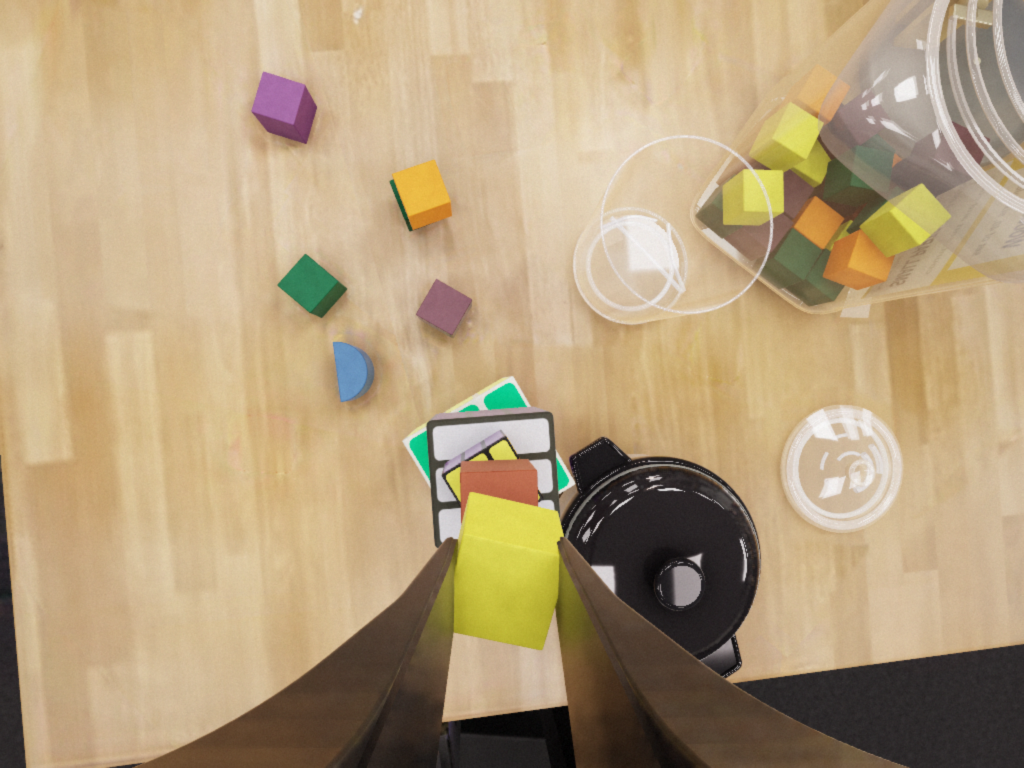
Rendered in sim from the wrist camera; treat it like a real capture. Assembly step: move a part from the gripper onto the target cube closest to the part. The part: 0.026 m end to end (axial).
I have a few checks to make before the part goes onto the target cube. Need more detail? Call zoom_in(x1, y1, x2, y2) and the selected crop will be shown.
zoom_in(400, 440, 590, 630)
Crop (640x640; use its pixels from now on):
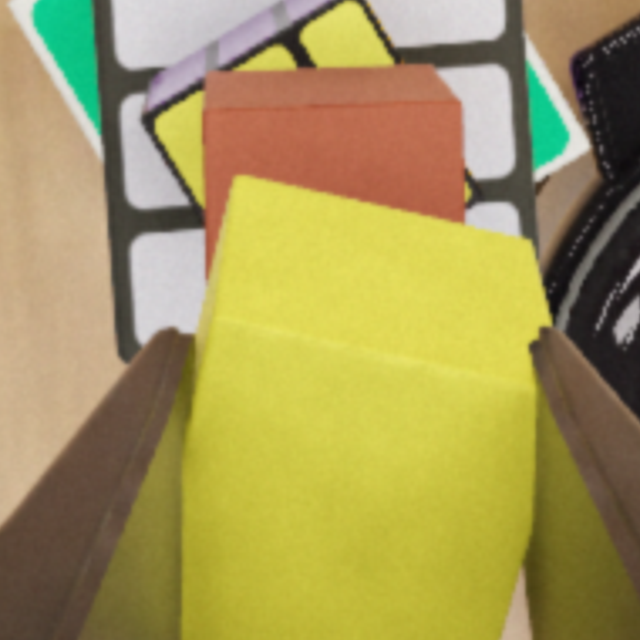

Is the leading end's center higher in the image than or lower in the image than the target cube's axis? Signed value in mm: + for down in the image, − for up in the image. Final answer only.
+3

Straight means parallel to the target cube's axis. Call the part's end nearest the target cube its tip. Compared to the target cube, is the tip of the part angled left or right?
Right.

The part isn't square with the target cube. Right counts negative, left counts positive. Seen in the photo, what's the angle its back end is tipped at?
3.7°

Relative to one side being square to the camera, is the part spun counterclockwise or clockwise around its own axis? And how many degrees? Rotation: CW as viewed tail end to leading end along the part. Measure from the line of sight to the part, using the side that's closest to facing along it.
14.1 degrees clockwise

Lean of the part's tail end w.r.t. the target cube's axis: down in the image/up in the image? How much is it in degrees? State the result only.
10.8 degrees down

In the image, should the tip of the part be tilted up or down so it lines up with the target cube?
down

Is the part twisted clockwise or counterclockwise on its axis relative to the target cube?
clockwise

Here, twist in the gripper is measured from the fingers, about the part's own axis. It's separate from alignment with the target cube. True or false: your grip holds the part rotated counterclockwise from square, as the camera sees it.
False

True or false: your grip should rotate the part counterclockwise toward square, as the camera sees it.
True
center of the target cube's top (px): (336, 236)
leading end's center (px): (348, 342)
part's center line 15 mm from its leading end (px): (349, 438)
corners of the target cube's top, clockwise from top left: (200, 109), (464, 98), (471, 362), (207, 376)
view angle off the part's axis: 27.9 degrees
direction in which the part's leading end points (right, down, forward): [-0.02, -0.19, 0.98]

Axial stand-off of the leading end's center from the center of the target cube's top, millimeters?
Can't tell exactly when looking along the axis: about 14 to 32 mm. A side view would help.
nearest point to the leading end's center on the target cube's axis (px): (353, 301)
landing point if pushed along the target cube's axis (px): (332, 272)
